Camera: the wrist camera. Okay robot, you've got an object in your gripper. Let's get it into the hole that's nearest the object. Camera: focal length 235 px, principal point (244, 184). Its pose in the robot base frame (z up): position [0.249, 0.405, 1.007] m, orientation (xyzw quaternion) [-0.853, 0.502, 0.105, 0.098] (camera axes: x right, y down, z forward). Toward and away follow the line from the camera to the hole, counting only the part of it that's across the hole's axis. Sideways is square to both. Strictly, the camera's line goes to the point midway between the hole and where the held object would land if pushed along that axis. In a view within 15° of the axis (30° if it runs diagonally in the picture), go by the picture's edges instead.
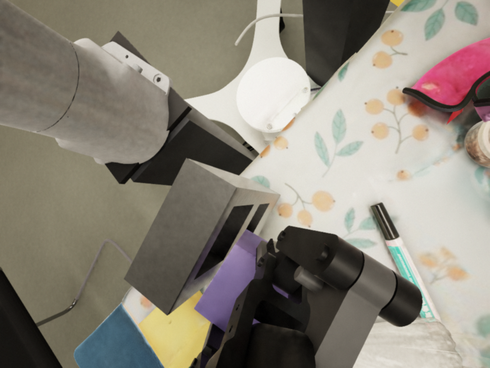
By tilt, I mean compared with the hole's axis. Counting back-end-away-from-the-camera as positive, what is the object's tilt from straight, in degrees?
9 degrees
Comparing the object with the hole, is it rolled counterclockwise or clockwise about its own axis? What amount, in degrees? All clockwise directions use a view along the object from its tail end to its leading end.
0°
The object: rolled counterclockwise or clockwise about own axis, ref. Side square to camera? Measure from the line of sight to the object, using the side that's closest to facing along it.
Counterclockwise
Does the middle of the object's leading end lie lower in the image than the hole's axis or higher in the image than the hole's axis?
Lower
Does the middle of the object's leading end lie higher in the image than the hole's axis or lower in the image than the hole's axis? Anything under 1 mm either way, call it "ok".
Lower
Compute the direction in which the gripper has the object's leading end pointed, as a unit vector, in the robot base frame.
[0.07, 0.99, 0.15]
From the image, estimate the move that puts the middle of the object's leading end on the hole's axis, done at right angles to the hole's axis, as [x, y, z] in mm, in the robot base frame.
[17.2, 0.0, -2.4]
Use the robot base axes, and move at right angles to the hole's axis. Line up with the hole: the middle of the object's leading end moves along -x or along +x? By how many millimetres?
17.2 mm +x
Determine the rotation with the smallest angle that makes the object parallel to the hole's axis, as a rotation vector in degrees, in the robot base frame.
[-8, 0, 4]
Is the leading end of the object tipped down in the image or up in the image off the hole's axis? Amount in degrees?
1° up
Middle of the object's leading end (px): (223, 263)
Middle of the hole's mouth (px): (227, 237)
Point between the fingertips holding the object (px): (250, 287)
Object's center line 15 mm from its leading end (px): (240, 275)
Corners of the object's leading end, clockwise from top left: (246, 228), (214, 277), (193, 308), (234, 244)
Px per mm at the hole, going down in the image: 1.4
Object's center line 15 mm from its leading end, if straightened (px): (240, 275)
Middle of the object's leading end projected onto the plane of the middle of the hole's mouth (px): (215, 258)
